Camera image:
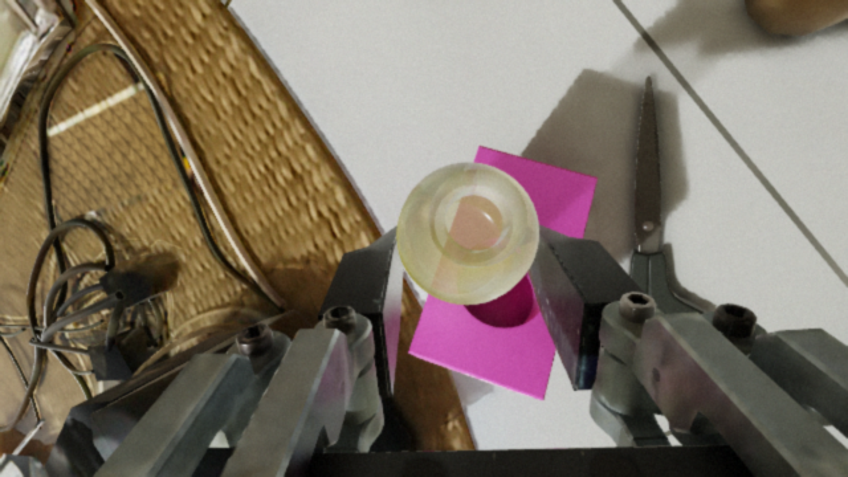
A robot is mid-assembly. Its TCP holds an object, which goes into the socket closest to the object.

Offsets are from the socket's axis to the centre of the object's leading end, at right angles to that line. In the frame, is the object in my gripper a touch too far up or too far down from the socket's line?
up

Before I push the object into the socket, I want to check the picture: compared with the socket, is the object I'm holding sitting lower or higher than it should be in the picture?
higher

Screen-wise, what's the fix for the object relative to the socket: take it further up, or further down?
Take it further down on the screen.

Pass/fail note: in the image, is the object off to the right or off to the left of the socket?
Off to the left

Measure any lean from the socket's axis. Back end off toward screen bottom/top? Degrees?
Toward screen bottom, 13°

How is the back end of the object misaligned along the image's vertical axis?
Tilted down

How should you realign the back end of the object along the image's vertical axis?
Tilt it up
